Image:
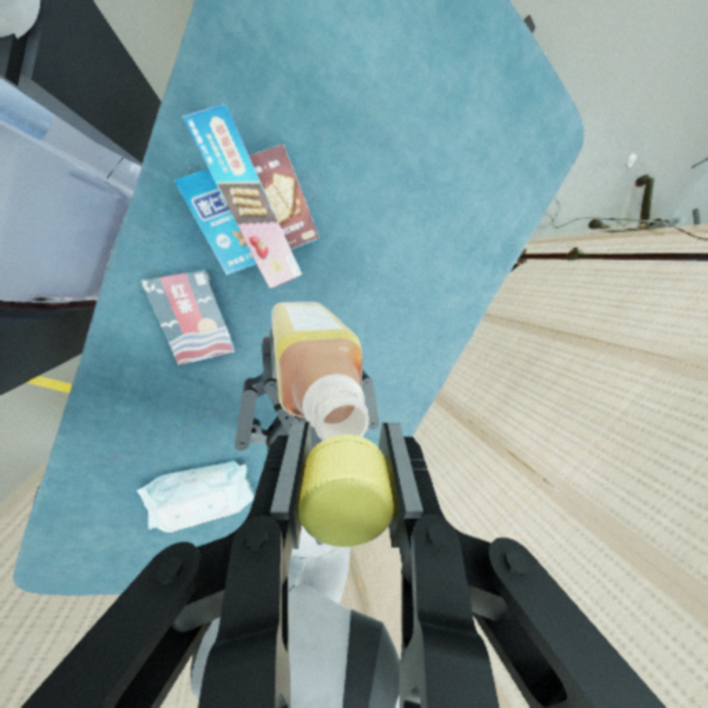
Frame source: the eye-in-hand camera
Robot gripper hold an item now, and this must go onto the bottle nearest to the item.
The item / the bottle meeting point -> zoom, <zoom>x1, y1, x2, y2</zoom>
<zoom>240, 350, 440, 550</zoom>
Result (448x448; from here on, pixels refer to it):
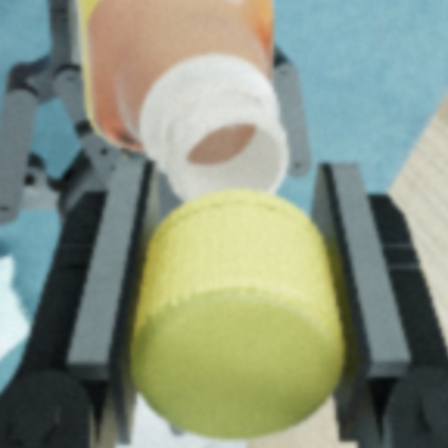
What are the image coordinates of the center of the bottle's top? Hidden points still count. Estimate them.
(233, 168)
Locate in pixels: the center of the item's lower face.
(236, 260)
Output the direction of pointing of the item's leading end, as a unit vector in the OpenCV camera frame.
[-0.04, -0.33, 0.94]
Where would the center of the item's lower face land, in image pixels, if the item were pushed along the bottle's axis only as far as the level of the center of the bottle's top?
(206, 182)
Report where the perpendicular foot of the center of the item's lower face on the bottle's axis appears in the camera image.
(268, 244)
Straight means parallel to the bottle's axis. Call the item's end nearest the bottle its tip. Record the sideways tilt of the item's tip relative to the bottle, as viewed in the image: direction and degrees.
Right, 14°
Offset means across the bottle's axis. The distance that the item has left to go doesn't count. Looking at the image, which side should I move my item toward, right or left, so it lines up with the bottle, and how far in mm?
Right, 6 mm
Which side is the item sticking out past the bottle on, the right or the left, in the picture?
left
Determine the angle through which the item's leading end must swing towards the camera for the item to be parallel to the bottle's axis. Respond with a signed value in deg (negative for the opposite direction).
5
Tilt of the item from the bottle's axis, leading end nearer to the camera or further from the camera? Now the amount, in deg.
5° further
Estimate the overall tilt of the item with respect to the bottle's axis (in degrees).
15
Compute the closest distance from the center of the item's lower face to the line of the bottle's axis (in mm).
6
